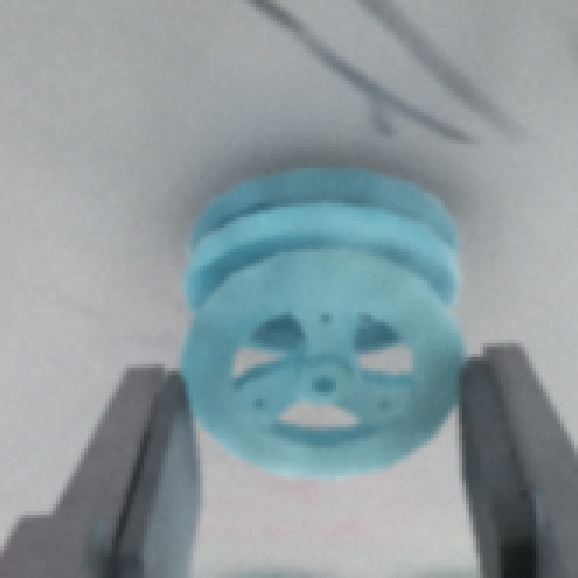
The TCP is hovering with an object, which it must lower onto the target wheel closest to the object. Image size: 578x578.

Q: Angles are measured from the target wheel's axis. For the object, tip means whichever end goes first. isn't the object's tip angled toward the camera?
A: no

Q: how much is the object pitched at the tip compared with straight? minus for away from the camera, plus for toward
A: -25°
